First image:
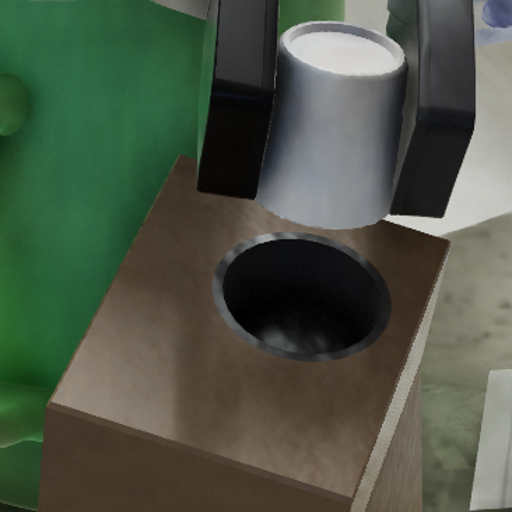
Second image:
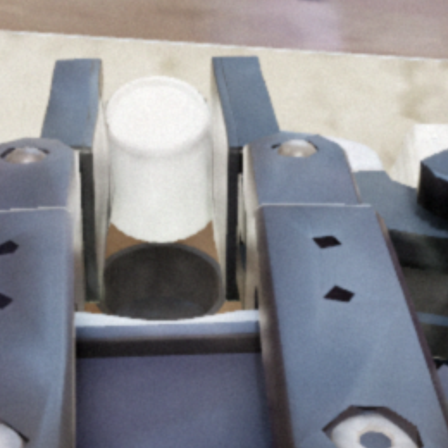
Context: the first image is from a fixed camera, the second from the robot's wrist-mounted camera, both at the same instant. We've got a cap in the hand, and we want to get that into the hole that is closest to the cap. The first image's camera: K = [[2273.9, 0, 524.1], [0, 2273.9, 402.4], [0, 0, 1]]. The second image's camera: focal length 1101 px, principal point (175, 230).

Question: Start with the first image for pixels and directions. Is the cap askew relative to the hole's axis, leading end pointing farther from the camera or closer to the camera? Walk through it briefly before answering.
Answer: If it were straight, the cap would be seen about 46° from end-on
It's seen about 61° from end-on
Its tail end leans 61 - 46 = 15° farther from the camera, so its leading end points closer to the camera
=> closer
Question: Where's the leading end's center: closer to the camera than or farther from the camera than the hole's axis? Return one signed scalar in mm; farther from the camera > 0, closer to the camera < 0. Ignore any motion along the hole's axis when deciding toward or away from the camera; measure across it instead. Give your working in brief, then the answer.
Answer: The first image: leading end at (319, 193), hole at (302, 295)
The second image: leading end at (160, 197), hole at (159, 285)
Let g be the gap along the axis, d the offset away from the first image's camera, and s the offset to the right in the first image
s ≈ -0.3 mm
In the first image it looks 12.4 mm out along the axis: 0.69 g + 0.72 d = 12.4
In the second image it looks 13.5 mm out along the axis: 0.74 g - 0.66 d + 0.09 s = 13.5
Solving: g = 18.1 mm, d = -0.2 mm
=> -0.2
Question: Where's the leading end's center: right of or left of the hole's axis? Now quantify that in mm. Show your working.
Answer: Leading end at (319, 193), hole at (302, 295)
Gap along the axis ≈ 18.1 mm
Pushed straight in, it lands at (299, 295)
Its miss has a component of 2.6 px left
Scale that way ≈ 7.95 px/mm
Offset = 2.6 / 7.95 = 0.3 mm
=> 0.3 mm left
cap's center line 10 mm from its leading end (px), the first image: (331, 119)
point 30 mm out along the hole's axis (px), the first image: (336, 120)
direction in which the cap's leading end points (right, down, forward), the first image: [-0.19, 0.82, 0.54]
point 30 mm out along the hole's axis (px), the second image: (156, 134)
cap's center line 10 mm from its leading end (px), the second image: (158, 156)
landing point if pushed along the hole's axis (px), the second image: (161, 284)
